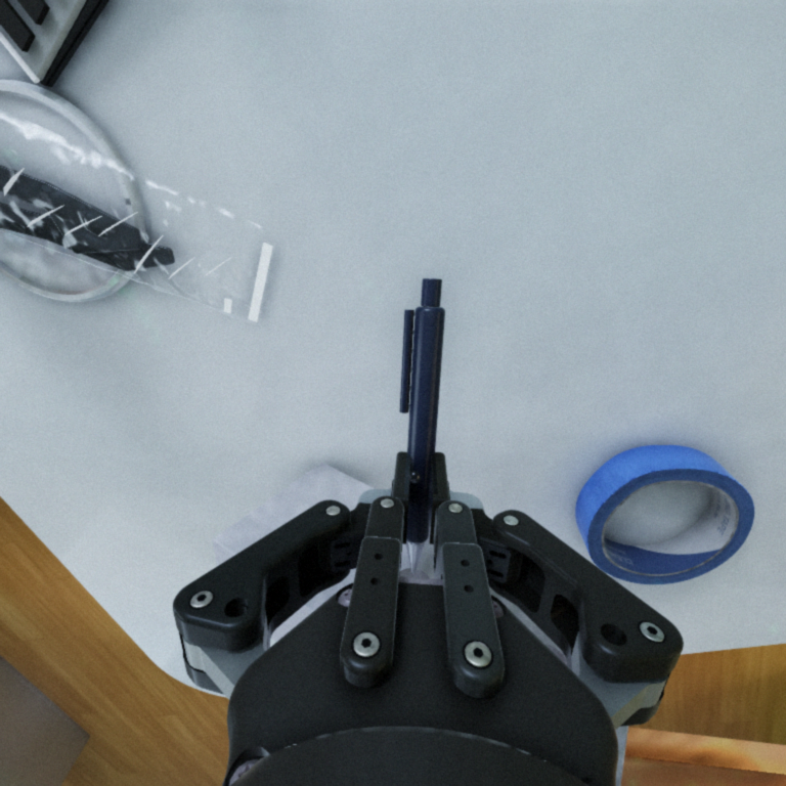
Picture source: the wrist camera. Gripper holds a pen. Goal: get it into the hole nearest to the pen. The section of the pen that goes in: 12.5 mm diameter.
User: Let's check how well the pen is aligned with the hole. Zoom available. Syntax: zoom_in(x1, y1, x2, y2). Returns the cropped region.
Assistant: zoom_in(330, 480, 490, 640)
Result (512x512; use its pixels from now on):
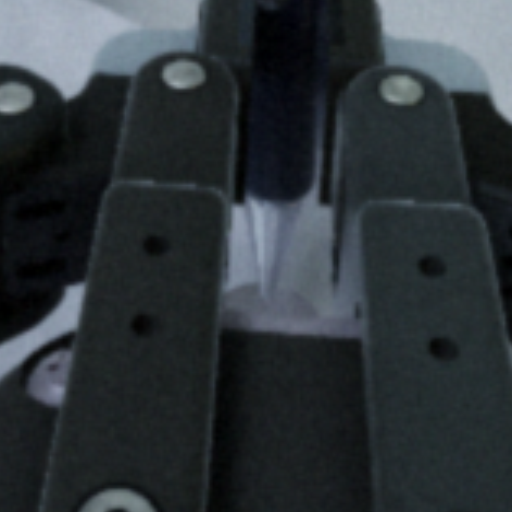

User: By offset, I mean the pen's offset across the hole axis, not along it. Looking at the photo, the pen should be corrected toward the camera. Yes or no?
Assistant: Yes

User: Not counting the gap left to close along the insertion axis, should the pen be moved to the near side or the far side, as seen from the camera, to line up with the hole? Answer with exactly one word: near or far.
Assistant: near

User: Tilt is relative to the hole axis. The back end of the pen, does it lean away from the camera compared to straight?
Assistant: Yes

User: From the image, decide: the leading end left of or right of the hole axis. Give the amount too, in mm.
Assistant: left, 0.6 mm

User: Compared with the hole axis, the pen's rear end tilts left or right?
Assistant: left

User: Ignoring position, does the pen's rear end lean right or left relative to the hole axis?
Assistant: left
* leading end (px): x=267, y=296
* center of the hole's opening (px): x=266, y=332
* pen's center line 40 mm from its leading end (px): x=282, y=57
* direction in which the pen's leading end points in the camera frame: [-0.04, 0.97, 0.25]
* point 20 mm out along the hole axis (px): x=278, y=237
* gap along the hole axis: 4.3 mm
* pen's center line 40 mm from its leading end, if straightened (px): x=292, y=95
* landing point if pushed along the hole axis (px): x=264, y=316
